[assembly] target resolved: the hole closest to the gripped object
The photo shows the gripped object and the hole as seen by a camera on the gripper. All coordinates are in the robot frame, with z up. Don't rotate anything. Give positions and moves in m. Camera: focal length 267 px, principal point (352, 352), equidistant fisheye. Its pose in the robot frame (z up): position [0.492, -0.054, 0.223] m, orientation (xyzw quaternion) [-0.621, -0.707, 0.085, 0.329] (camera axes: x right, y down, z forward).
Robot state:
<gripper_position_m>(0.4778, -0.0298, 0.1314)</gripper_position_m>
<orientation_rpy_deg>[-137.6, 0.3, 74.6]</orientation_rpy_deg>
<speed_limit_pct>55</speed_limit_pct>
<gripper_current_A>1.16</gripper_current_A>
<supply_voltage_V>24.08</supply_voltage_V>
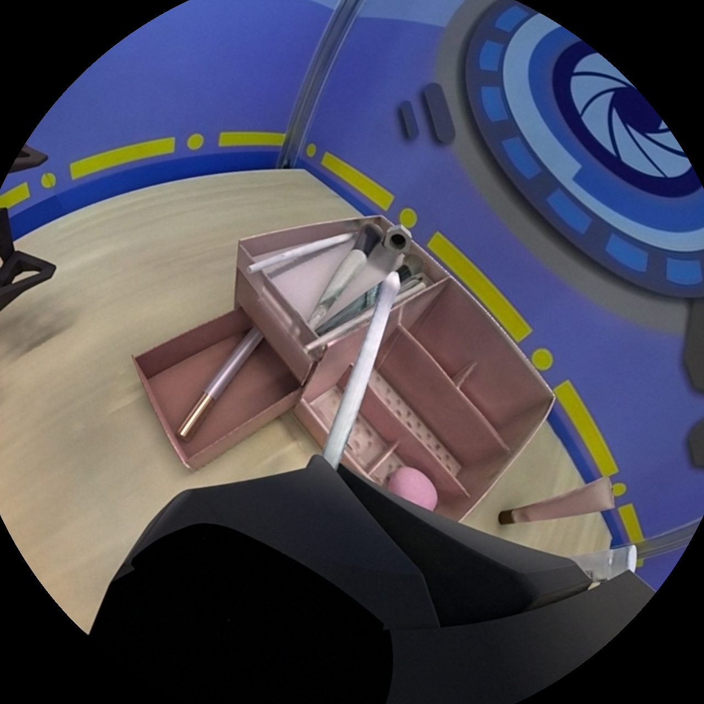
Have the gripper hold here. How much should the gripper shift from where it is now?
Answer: (0.0000, 0.0000, 0.0000)

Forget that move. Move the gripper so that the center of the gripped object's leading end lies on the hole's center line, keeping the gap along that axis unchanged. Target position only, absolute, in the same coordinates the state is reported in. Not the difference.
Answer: (0.4764, -0.0317, 0.1338)
